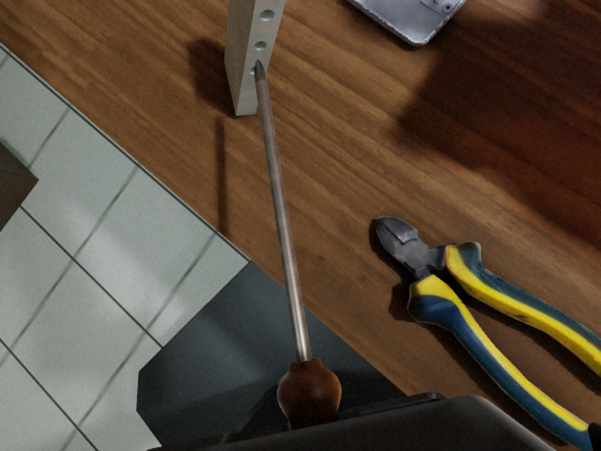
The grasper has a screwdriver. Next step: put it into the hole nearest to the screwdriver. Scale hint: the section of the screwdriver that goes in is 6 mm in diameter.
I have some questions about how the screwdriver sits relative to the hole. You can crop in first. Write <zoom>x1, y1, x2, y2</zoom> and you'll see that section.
<zoom>200, 30, 300, 130</zoom>
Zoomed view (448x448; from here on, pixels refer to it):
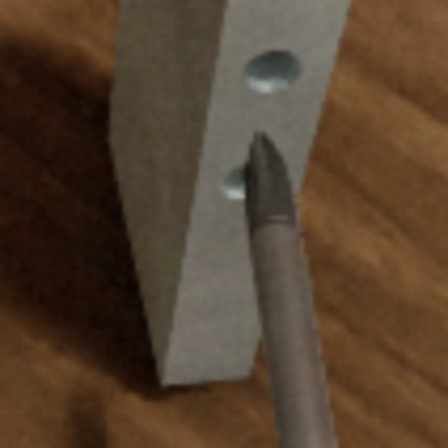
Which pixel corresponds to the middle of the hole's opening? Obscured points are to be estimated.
[271, 71]
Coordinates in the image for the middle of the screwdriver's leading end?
[258, 133]
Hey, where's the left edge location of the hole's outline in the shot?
[241, 78]
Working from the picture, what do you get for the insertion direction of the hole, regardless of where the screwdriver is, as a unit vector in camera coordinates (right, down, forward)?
[-0.22, -0.96, 0.14]
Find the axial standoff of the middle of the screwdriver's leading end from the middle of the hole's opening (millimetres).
6.0 mm
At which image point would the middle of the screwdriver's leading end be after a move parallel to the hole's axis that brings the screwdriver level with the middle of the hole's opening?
[247, 85]
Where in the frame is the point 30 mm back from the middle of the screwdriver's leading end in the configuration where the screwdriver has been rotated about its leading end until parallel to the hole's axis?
[315, 382]
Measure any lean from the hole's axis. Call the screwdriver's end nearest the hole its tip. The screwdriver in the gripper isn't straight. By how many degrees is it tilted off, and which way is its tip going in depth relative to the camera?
11°, tip away from the camera
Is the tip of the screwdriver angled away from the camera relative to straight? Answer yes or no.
yes
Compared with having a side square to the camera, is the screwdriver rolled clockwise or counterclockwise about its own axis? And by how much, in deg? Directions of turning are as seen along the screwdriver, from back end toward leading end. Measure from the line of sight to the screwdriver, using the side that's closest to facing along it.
Can't tell exactly from this view: somewhere between 29° clockwise and 1° counterclockwise. I'd look again from closer, or from another side.
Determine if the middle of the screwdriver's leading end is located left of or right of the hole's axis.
left
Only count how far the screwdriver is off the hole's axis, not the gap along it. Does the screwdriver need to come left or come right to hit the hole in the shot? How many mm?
Right, 3.0 mm
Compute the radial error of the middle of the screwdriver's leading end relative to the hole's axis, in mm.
3.4 mm
